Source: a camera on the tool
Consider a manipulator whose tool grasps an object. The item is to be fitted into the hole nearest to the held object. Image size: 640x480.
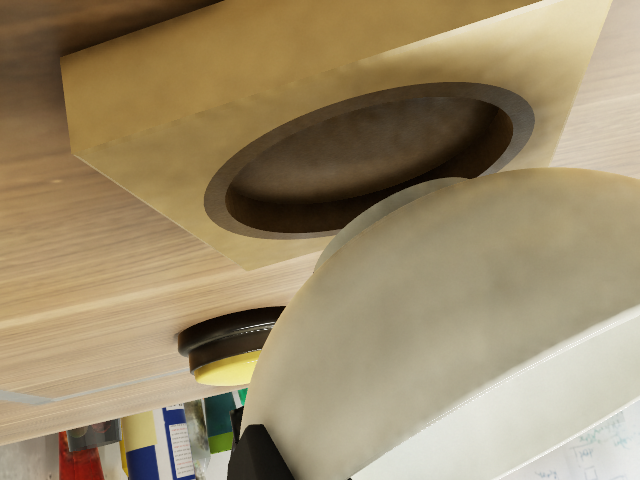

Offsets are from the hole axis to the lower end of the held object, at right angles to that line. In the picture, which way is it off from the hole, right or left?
right
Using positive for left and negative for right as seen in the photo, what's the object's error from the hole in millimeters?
-3.6 mm
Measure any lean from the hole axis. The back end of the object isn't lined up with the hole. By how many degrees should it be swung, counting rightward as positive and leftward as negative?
-14°
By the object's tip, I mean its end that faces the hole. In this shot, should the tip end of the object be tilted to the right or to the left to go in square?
It should be tilted to the right.
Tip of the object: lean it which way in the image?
Right
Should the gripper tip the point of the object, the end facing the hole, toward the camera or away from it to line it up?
Toward the camera
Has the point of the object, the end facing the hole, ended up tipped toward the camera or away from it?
Away from it
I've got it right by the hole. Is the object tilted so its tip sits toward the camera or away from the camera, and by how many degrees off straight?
Tip away from the camera, 11°
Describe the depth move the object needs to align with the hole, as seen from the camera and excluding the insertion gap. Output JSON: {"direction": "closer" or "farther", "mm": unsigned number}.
{"direction": "closer", "mm": 22.2}
